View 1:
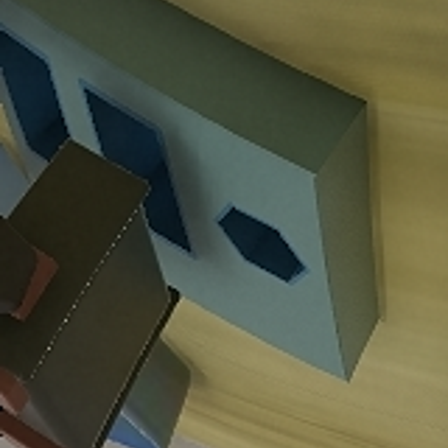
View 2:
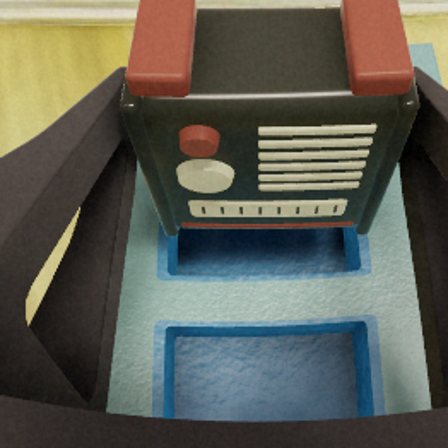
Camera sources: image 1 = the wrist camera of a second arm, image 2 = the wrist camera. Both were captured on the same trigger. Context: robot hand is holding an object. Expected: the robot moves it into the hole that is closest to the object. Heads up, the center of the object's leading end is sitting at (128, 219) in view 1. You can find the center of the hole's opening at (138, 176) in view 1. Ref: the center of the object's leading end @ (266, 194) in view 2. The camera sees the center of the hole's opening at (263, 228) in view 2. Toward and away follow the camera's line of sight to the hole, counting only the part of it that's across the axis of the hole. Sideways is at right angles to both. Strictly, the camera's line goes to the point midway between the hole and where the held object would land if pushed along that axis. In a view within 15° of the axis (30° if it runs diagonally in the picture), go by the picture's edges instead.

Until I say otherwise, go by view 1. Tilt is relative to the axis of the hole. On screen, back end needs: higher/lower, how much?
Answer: Higher, 3°
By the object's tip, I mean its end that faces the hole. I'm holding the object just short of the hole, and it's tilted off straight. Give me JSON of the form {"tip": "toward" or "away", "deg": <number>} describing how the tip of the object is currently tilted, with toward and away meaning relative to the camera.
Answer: {"tip": "away", "deg": 3}
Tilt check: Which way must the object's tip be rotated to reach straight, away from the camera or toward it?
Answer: The tip must be rotated 3° toward the camera.
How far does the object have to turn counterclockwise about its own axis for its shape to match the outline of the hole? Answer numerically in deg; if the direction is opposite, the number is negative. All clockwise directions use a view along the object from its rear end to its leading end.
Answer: 1
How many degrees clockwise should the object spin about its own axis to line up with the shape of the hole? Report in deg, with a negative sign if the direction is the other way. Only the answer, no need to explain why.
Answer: -1
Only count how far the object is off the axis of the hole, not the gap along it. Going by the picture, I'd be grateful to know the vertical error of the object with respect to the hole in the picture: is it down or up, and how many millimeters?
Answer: Down, 5 mm
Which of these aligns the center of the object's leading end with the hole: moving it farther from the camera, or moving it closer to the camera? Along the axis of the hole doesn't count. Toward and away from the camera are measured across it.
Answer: farther
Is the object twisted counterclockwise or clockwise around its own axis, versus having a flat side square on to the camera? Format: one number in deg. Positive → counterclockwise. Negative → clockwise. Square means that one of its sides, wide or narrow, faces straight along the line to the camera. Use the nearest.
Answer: 29
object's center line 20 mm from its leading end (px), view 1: (90, 277)
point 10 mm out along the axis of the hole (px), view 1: (117, 201)
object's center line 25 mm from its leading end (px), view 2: (267, 146)
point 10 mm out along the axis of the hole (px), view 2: (264, 217)
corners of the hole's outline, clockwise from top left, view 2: (171, 184), (351, 180), (361, 270), (167, 275)
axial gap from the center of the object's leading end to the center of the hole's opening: 12 mm
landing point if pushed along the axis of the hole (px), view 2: (265, 210)
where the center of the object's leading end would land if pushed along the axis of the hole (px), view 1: (153, 187)
